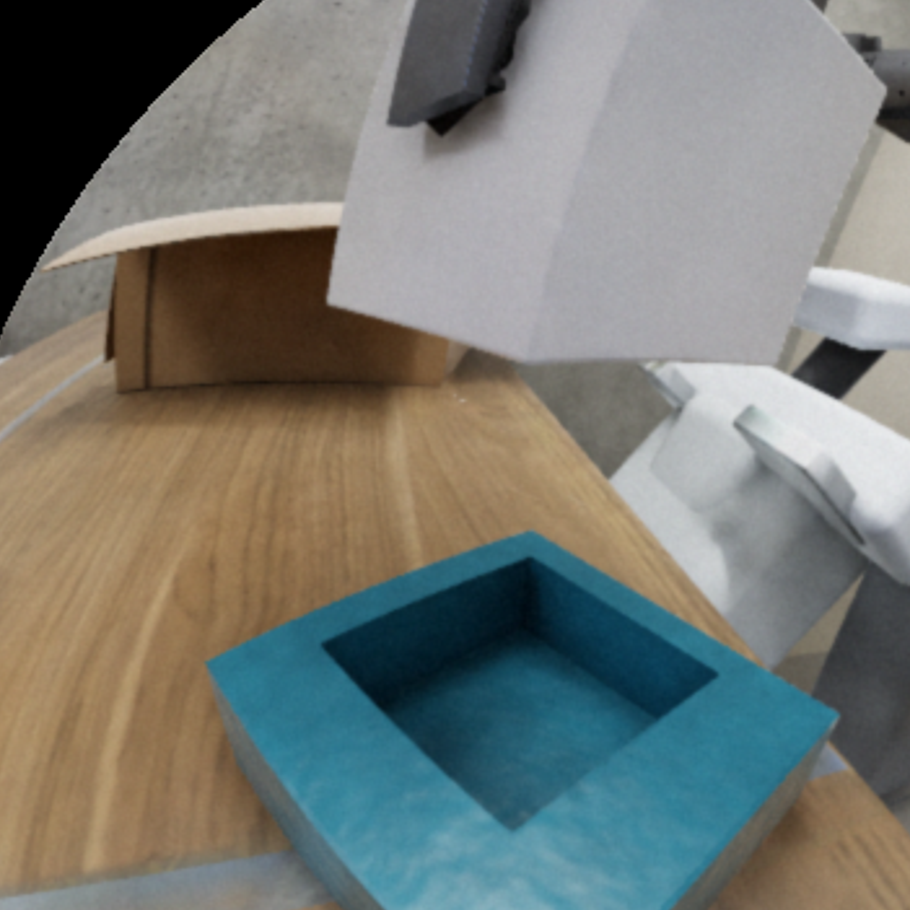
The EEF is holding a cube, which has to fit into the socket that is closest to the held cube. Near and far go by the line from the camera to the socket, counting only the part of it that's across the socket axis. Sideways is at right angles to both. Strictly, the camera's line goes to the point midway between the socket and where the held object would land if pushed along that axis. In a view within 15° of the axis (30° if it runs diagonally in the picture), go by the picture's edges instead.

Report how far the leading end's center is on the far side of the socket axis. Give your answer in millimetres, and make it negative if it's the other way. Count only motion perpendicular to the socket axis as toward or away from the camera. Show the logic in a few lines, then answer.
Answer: Leading end at [551, 321], socket at [519, 658]
Gap along the axis ≈ 73.1 mm
Pushed straight in, it lands at [502, 637]
Its miss has a component of 19.4 px away from the camera
Scale that way ≈ 2.54 px/mm
Offset = 19.4 / 2.54 = 7.6 mm
=> 7.6
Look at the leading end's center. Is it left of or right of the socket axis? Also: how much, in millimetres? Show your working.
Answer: Leading end at [551, 321], socket at [519, 658]
Gap along the axis ≈ 73.1 mm
Pushed straight in, it lands at [502, 637]
Its miss has a component of 18.5 px left
Scale that way ≈ 4.12 px/mm
Offset = 18.5 / 4.12 = 4.5 mm
=> 4.5 mm left
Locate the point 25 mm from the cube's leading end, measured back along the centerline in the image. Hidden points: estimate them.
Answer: [585, 196]
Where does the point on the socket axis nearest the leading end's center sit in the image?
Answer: [573, 330]
